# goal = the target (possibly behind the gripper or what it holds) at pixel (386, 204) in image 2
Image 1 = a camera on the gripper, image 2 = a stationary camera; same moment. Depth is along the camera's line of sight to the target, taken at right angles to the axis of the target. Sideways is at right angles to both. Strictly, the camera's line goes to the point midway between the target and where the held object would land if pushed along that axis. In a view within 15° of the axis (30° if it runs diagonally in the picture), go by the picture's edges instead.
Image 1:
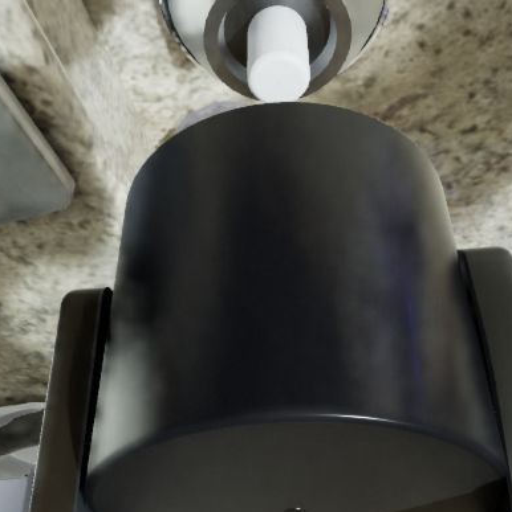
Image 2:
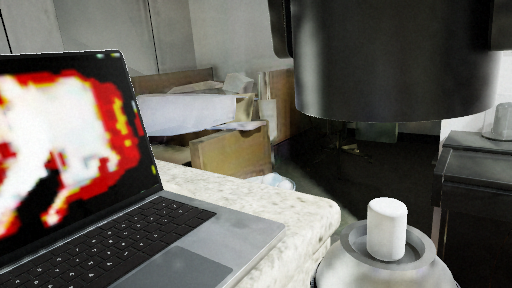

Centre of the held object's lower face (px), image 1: (283, 228)
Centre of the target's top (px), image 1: (278, 82)
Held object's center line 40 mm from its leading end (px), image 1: (291, 459)
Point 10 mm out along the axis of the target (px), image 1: (279, 115)
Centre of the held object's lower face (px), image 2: (385, 101)
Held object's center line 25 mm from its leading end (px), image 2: (387, 7)
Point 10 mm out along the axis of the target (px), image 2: (388, 175)
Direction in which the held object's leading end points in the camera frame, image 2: [0.09, 0.95, 0.30]
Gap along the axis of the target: 34.4 mm
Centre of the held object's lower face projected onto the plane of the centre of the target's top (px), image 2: (381, 208)
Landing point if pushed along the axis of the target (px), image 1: (279, 99)
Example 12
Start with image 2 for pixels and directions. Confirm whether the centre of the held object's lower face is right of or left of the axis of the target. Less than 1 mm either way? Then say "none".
Left
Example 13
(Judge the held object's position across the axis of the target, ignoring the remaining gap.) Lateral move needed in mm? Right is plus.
1.7 mm
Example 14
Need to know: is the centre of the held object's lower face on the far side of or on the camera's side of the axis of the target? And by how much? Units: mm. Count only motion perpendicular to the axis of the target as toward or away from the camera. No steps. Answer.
Camera's side, 3.4 mm
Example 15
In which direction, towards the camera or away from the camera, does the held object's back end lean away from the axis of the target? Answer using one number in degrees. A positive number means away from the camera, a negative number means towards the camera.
-1
